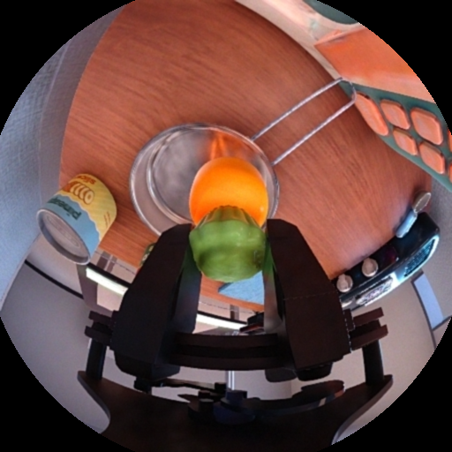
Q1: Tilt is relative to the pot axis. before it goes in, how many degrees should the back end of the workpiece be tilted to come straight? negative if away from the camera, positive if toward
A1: +5°

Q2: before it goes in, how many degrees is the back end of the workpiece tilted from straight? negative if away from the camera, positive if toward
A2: -5°

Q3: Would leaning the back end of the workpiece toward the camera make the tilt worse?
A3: No

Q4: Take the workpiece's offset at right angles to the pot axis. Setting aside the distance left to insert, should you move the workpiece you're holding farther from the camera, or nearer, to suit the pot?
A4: Farther

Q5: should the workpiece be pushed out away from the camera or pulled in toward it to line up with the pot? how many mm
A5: pushed out away from the camera, 16.4 mm

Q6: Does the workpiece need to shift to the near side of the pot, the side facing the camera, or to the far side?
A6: far

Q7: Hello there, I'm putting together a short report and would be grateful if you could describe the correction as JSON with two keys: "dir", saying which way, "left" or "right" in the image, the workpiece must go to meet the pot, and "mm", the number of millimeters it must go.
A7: {"dir": "left", "mm": 15.4}

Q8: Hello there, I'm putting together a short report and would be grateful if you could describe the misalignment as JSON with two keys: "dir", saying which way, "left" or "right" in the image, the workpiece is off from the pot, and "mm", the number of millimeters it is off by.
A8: {"dir": "right", "mm": 15.4}

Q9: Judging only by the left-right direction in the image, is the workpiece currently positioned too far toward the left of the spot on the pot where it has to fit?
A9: No
